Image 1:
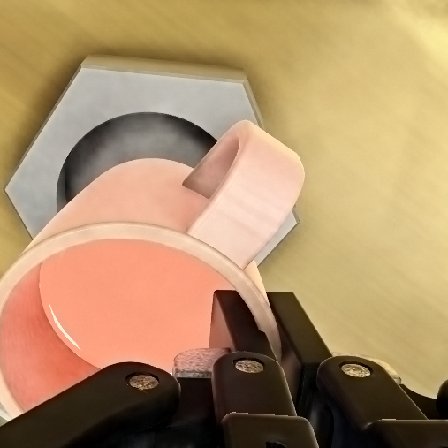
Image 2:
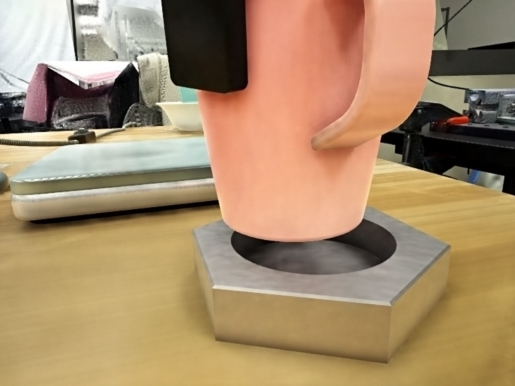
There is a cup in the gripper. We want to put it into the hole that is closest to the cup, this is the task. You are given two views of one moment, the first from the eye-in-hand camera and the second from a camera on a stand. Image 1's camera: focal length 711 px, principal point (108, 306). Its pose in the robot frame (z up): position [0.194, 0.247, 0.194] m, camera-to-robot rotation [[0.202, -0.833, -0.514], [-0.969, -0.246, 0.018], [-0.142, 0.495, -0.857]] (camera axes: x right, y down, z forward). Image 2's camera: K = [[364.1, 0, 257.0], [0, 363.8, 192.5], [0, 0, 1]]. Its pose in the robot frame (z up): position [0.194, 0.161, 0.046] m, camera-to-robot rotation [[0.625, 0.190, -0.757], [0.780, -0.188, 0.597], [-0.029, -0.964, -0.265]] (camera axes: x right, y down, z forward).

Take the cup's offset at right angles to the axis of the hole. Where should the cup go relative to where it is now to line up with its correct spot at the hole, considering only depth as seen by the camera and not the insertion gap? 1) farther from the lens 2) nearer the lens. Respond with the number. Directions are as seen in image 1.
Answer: 2
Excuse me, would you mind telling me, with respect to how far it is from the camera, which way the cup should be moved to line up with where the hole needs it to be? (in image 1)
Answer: Nearer the camera
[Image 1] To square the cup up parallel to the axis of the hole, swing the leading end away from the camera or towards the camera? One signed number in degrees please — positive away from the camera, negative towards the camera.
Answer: -0.3
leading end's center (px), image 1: (153, 235)
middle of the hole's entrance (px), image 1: (148, 206)
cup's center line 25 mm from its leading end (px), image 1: (145, 274)
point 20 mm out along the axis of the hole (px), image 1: (141, 233)
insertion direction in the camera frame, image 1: [0.14, -0.49, 0.86]
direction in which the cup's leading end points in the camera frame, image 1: [0.14, -0.49, 0.86]
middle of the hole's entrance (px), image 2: (311, 236)
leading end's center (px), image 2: (291, 216)
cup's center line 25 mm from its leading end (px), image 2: (291, 144)
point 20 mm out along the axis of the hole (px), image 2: (311, 179)
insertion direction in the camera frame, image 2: [0.03, 0.96, 0.27]
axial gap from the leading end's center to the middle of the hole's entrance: 6.5 mm
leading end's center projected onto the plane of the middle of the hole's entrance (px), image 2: (291, 234)
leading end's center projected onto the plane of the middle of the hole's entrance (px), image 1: (155, 226)
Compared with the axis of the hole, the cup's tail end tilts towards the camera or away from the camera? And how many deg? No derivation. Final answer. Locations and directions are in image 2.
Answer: 0.3° towards
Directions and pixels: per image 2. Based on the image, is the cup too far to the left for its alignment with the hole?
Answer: Yes
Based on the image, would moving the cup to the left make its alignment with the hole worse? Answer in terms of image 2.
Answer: Yes
